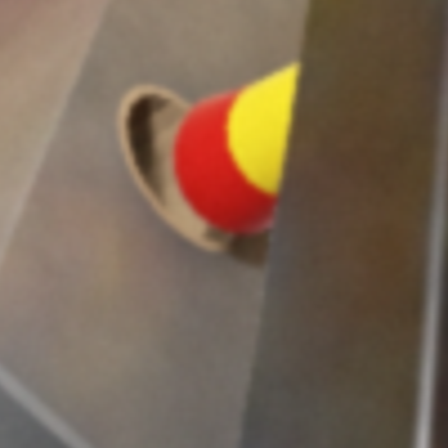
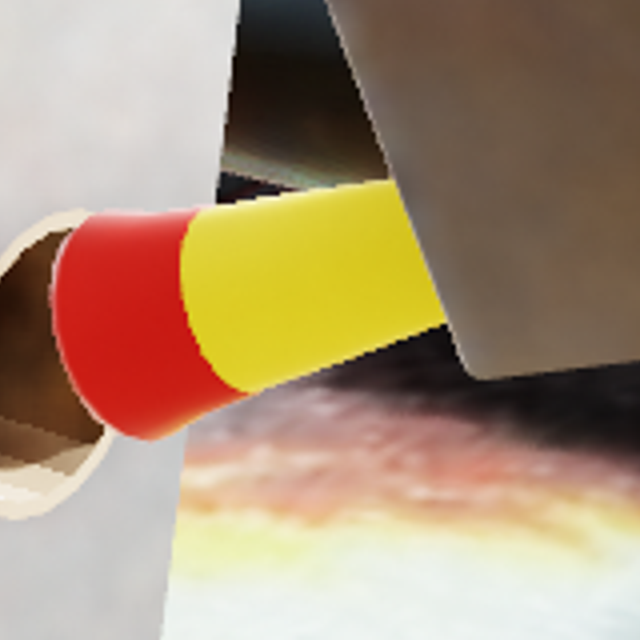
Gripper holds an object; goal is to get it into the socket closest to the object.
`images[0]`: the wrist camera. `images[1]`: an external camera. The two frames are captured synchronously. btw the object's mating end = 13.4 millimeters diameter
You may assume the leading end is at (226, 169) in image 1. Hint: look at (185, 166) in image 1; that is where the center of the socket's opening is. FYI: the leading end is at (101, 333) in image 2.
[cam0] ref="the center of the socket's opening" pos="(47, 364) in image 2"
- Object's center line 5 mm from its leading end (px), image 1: (254, 152)
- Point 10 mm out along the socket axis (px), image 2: (185, 407)
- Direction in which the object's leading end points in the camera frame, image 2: [-0.77, 0.21, 0.60]
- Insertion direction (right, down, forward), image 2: [-0.73, -0.25, 0.63]
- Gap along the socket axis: 0.5 cm
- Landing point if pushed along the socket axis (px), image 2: (38, 314)
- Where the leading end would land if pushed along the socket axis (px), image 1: (190, 195)
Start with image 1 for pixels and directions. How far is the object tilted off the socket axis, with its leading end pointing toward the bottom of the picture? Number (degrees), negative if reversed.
-3
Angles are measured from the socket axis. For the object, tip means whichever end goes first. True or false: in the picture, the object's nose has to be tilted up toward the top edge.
False
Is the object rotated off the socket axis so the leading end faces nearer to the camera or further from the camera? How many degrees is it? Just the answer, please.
26 deg further
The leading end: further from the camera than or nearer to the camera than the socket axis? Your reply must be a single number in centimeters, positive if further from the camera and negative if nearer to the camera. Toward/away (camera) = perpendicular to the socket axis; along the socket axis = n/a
-0.2
